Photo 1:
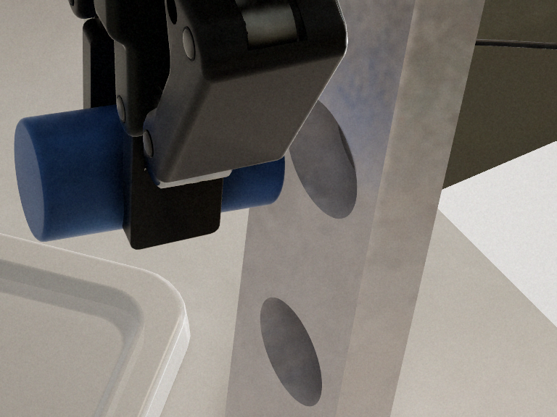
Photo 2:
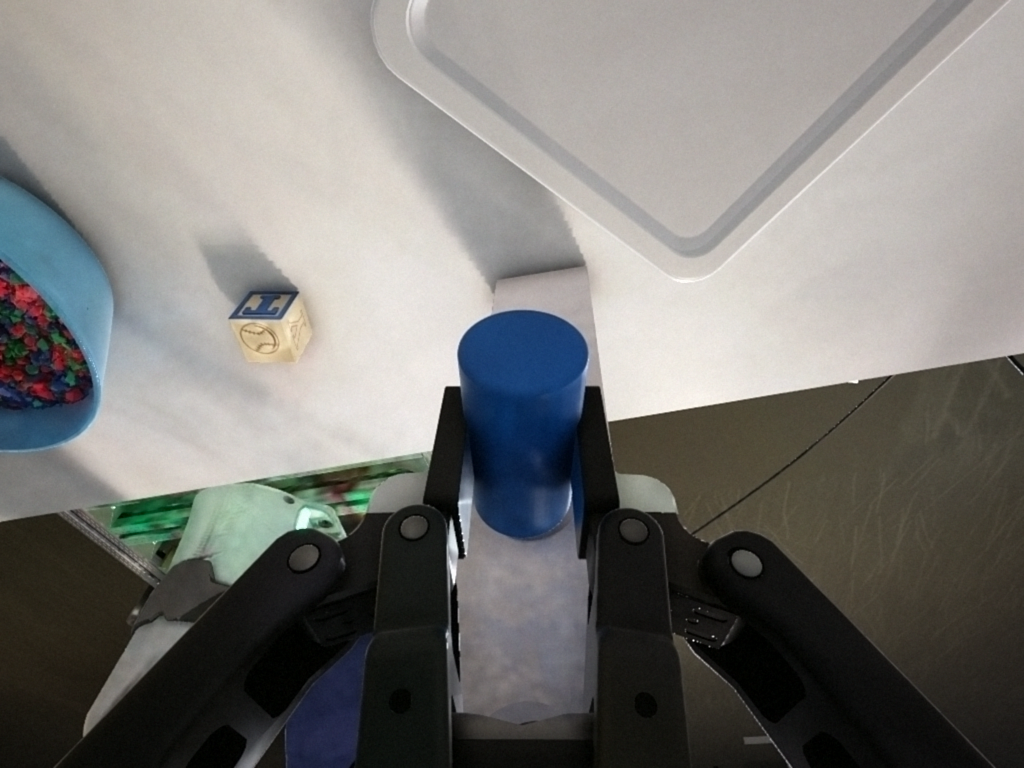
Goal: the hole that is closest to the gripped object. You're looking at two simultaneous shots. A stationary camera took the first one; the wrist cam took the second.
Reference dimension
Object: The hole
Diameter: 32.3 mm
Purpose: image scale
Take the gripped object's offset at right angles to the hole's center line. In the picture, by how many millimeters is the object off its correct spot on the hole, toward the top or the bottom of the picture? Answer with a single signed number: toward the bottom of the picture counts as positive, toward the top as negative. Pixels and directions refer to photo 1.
-7.5 mm
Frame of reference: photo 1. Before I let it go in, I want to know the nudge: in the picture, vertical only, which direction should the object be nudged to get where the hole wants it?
Down
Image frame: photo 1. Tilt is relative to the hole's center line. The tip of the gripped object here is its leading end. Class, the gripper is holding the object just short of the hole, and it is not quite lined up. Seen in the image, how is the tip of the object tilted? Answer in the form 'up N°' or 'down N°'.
down 10°
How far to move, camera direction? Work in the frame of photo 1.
8.9 mm away from the camera.
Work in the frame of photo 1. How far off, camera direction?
8.9 mm too close to the camera.
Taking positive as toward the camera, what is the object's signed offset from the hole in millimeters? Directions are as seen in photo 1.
+8.9 mm
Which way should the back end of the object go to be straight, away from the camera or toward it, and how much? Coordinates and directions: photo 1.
Toward the camera, 5 degrees.
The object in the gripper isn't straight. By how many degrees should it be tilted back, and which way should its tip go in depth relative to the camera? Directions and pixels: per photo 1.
5°, tip away from the camera
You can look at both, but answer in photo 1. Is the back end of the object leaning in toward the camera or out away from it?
away
